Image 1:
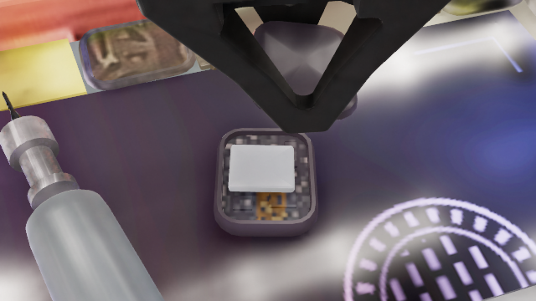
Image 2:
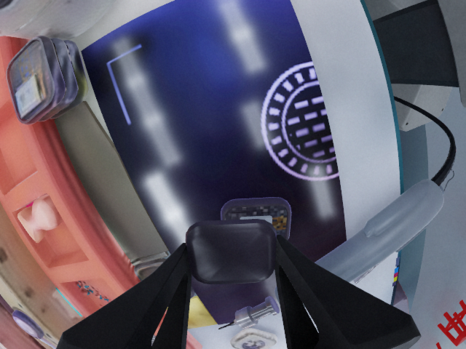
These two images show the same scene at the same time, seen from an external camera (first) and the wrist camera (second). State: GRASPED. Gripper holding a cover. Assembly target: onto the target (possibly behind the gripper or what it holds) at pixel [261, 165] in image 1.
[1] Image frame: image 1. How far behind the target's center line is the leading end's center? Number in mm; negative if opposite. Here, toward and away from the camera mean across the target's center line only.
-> 16
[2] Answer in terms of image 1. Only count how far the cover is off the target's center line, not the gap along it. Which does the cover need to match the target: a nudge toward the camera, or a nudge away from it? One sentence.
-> It needs a nudge toward the camera.
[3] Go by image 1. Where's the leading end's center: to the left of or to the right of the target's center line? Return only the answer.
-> Right
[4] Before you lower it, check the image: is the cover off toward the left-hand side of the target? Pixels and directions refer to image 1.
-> No
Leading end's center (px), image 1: [301, 71]
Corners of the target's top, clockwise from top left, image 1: [230, 142], [294, 144], [295, 188], [227, 187]
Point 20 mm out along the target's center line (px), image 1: [262, 131]
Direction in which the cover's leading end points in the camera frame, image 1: [-0.13, 0.59, 0.80]
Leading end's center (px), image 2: [231, 252]
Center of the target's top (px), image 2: [256, 234]
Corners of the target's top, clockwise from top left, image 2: [240, 218], [273, 217], [270, 248], [240, 250]
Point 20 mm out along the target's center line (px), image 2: [259, 254]
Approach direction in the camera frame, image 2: [-0.02, -0.33, 0.94]
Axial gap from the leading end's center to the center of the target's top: 34 mm
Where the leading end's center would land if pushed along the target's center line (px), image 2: [230, 218]
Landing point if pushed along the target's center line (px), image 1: [295, 132]
